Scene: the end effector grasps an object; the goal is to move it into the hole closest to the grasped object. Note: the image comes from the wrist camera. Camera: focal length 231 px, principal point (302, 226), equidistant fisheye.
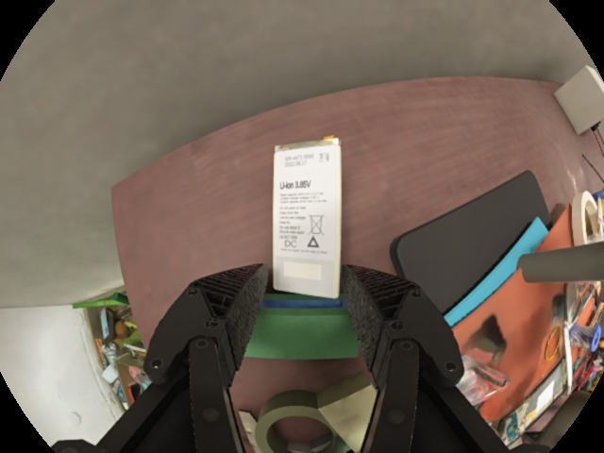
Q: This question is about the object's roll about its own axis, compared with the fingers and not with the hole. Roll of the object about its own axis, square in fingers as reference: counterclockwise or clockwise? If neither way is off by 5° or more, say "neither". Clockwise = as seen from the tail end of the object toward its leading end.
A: Clockwise
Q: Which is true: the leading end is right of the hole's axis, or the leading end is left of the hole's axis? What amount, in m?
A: Right, 0.0005 m
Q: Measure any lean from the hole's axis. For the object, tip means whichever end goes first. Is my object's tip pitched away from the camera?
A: No.
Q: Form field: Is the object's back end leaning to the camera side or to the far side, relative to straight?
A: The back end leans 9° to the far side.
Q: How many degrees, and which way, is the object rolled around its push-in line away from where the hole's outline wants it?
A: 24° clockwise.
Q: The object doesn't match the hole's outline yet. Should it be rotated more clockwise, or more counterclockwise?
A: It should be rotated more counterclockwise.
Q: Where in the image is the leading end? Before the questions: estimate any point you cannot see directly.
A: (304, 293)
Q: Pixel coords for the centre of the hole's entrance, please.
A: (303, 304)
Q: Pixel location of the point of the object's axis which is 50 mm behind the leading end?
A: (305, 213)
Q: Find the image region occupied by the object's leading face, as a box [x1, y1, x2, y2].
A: [272, 288, 339, 299]
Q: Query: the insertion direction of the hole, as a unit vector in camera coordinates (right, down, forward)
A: [0.01, 0.98, 0.20]
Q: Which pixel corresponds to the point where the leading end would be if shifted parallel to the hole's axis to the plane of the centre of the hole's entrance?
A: (304, 304)
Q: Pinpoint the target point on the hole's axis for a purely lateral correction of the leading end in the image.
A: (303, 293)
